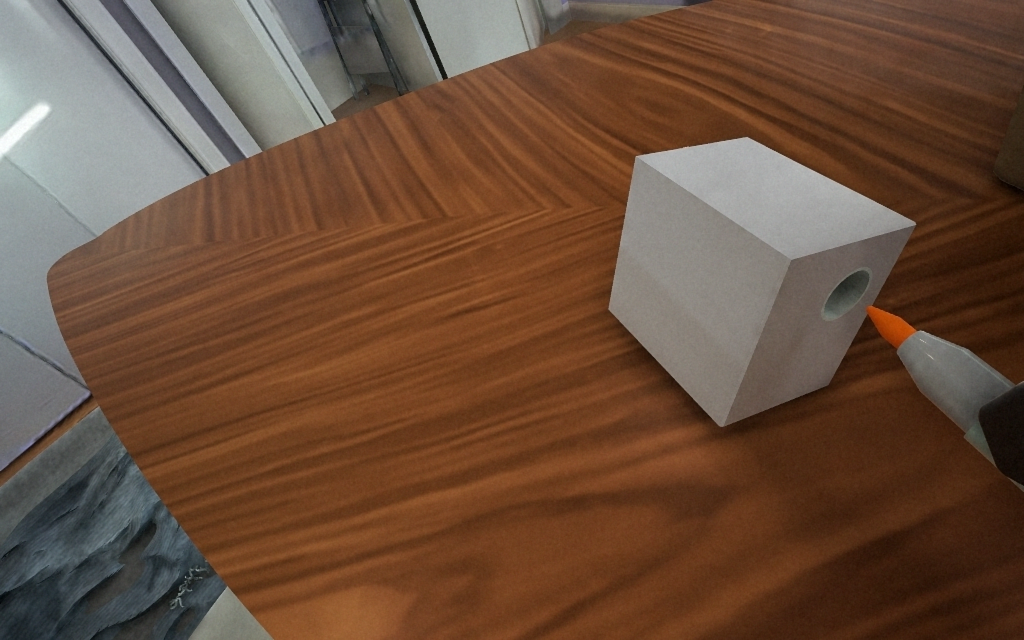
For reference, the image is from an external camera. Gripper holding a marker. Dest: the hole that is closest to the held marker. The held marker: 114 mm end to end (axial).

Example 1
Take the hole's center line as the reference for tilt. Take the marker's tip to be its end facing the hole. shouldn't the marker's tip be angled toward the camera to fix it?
no
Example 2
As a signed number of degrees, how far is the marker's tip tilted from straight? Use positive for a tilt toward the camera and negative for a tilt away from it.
+7°
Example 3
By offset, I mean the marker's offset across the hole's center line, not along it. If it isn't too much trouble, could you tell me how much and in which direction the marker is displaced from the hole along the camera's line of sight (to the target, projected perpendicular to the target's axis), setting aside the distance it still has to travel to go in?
10 mm toward the camera
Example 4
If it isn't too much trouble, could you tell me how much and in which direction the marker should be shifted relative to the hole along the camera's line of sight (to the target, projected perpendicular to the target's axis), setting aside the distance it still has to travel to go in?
10 mm away from the camera
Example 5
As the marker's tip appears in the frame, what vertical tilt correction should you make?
Tip tilted down
